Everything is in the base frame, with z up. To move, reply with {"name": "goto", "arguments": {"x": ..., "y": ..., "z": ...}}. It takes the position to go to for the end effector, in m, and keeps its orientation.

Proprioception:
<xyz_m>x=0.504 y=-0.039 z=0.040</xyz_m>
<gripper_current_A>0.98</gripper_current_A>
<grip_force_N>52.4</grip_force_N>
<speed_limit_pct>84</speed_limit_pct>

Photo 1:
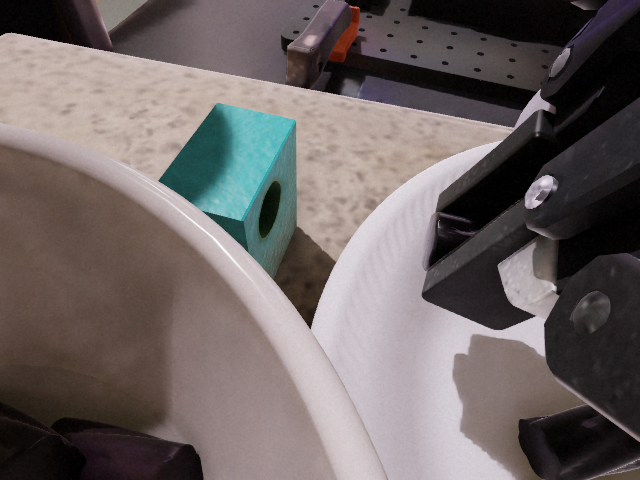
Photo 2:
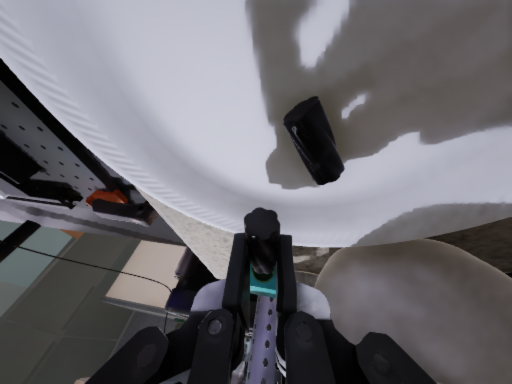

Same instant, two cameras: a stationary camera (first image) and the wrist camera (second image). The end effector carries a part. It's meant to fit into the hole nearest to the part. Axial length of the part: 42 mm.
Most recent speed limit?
84%
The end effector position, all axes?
x=0.504 y=-0.039 z=0.040
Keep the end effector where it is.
{"name": "goto", "arguments": {"x": 0.504, "y": -0.039, "z": 0.040}}
